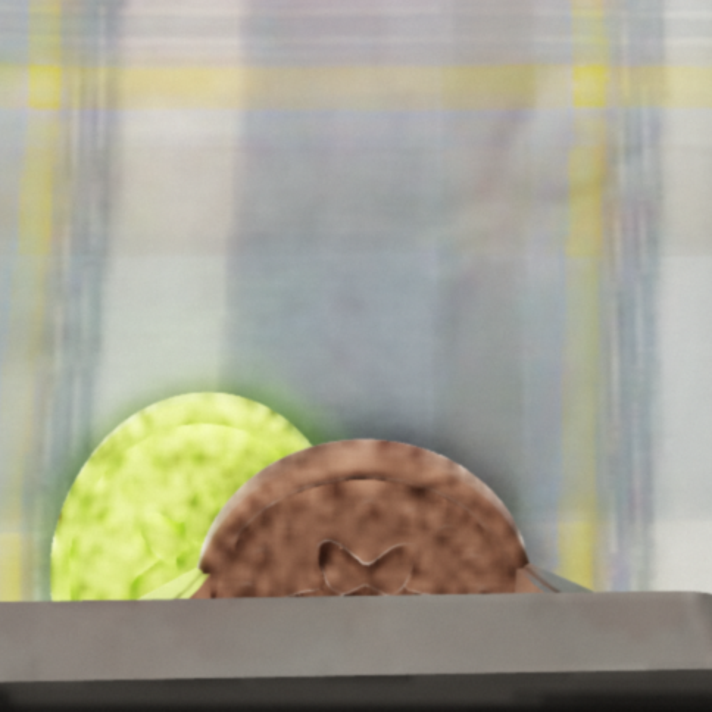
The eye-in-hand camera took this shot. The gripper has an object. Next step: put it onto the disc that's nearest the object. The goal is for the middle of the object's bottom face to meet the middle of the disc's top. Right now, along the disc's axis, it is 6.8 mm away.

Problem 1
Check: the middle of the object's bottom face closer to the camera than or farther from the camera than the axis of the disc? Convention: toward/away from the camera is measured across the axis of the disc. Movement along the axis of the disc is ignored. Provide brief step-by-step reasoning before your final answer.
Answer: Leading end at [363, 577], disc at [193, 566]
Gap along the axis ≈ 6.8 mm
Pushed straight on, it lands at [361, 554]
Its miss has a component of 27.2 px closer to the camera
Scale that way ≈ 6.99 px/mm
Offset = 27.2 / 6.99 = 3.9 mm
Answer: closer
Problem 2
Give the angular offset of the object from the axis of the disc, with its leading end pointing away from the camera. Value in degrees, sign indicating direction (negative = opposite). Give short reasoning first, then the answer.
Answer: Leading end at [363, 577]
10 mm back along its center line: [366, 632]
If it were straight, that would be at [365, 617]
The difference has a component of 15.9 px farther from the camera
At about 7.88 px/mm, that's 15.9 / 7.88 = 2.0 mm
Its rear end leans asin(2.0 / 10) = 12° that way, so its leading end points closer to the camera
Answer: -12
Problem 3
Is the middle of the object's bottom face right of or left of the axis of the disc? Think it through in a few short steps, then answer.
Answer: Leading end at [363, 577], disc at [193, 566]
Gap along the axis ≈ 6.8 mm
Pushed straight on, it lands at [361, 554]
Its miss has a component of 165.9 px right
Scale that way ≈ 6.63 px/mm
Offset = 165.9 / 6.63 = 25.0 mm
Answer: right
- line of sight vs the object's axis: 39°
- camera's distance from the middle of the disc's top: 17.6 cm
